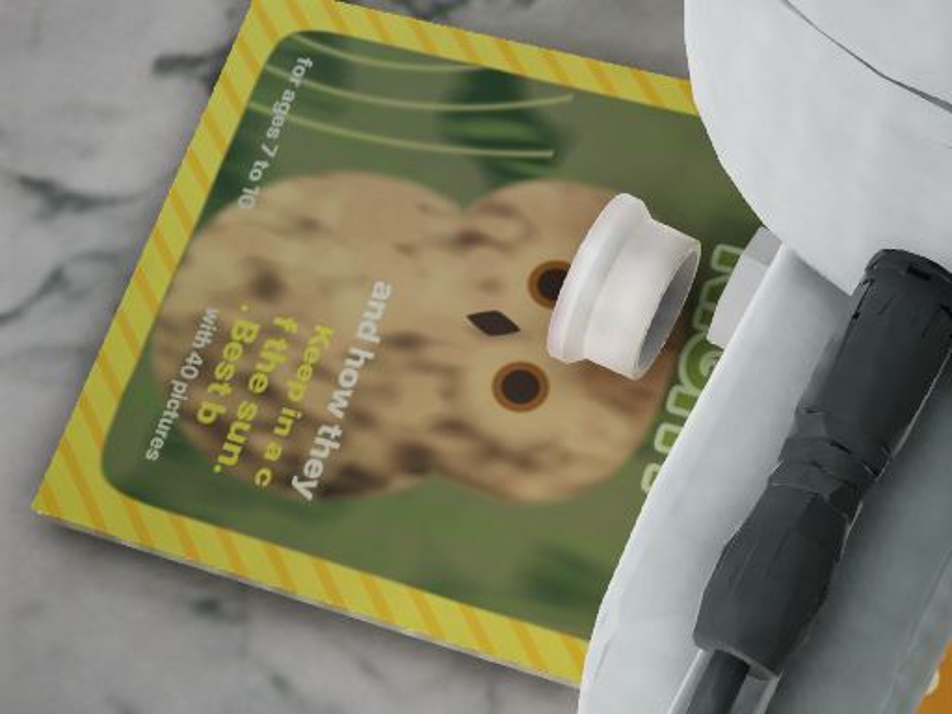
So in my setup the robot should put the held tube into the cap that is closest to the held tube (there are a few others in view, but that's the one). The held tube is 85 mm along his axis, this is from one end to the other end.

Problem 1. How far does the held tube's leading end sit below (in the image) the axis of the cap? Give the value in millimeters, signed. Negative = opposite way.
-9.4

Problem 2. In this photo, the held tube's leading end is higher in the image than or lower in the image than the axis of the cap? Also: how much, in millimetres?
Higher, 9.4 mm

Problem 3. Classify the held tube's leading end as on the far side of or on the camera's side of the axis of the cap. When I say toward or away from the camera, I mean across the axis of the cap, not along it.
Camera's side

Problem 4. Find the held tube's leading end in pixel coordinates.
(735, 285)

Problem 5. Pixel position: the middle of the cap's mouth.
(668, 311)

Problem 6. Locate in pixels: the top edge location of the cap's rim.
(696, 249)

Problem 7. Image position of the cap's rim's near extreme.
(657, 307)

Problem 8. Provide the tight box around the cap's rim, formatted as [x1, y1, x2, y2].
[637, 250, 697, 371]

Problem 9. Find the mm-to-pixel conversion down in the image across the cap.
5.3

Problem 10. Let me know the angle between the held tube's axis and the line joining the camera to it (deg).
82°

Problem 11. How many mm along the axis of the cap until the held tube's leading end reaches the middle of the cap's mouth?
10.8 mm

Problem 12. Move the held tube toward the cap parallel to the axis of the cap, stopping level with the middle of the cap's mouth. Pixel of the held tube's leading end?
(681, 261)

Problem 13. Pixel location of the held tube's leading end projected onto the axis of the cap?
(720, 335)

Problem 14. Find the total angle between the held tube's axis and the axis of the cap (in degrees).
0°
